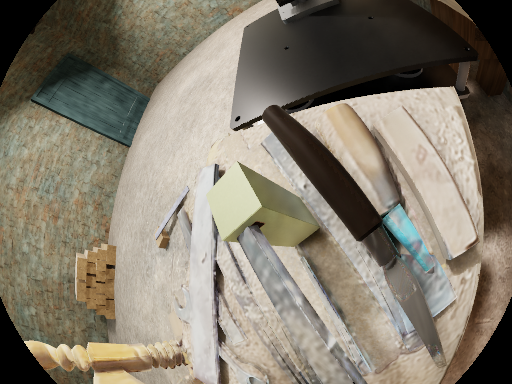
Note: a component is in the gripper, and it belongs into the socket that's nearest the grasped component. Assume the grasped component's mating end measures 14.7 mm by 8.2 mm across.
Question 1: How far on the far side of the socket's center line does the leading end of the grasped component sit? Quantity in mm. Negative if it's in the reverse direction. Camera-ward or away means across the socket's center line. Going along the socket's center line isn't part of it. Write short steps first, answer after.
Leading end at (246, 230), socket at (251, 230)
Gap along the axis ≈ 0.7 mm
Pushed straight in, it lands at (245, 230)
Its miss has a component of 2.6 px nearer to the camera
Scale that way ≈ 0.73 px/mm
Offset = 2.6 / 0.73 = 3.6 mm
Answer: -3.6
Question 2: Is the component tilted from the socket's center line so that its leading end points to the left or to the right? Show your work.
Leading end at (246, 230)
50 mm back along its center line: (292, 306)
If it were straight, that would be at (285, 310)
The difference has a component of 8.7 px to the right
At about 2.0 px/mm, that's 8.7 / 2.0 = 4.4 mm
Its back end leans asin(4.4 / 50) = 5° that way, so its leading end points to the left
Answer: Left
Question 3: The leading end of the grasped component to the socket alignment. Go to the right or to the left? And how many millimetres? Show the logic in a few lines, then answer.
Leading end at (246, 230), socket at (251, 230)
Gap along the axis ≈ 0.7 mm
Pushed straight in, it lands at (245, 230)
Its miss has a component of 5.1 px to the left
Scale that way ≈ 1.68 px/mm
Offset = 5.1 / 1.68 = 3.0 mm
Answer: Right, 3.0 mm
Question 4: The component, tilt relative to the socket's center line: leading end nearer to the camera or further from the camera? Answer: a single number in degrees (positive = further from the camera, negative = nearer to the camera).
-2
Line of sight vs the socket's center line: 64°
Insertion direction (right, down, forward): [-0.40, -0.71, 0.58]
